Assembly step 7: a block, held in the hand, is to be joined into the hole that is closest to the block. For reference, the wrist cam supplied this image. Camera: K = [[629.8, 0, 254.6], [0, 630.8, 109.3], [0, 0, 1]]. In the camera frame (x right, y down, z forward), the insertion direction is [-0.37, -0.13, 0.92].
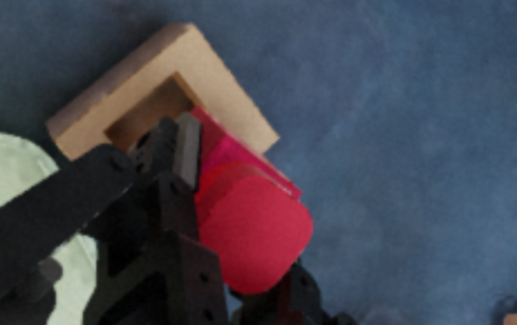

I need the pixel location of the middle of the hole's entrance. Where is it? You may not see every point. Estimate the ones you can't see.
(169, 135)
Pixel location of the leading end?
(202, 166)
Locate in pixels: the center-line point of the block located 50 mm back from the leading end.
(244, 223)
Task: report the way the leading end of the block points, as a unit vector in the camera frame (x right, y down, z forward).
[-0.30, -0.23, 0.93]
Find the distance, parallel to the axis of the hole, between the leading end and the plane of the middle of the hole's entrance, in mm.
Unclear from this far: probably 0 to 22 mm. A closer look would help.
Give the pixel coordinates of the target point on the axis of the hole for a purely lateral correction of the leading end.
(173, 138)
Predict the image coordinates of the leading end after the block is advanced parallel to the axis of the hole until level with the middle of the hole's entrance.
(197, 163)
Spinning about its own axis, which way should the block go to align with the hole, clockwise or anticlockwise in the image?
It should go clockwise.
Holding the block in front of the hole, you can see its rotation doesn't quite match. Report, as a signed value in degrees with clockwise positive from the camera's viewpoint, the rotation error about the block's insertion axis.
-13 degrees
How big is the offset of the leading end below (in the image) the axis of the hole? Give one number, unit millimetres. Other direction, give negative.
10
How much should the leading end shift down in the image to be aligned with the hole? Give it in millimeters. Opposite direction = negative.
-10
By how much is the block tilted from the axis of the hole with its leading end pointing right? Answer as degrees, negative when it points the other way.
4
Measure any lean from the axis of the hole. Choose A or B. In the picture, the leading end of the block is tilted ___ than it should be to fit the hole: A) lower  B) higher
B
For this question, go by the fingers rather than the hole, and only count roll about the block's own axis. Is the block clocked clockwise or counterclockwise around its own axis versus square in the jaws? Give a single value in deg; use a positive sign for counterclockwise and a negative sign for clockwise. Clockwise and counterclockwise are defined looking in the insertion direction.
1
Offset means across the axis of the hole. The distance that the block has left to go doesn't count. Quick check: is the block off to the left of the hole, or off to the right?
It's off to the right.
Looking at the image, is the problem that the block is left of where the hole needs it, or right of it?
It's right of it.
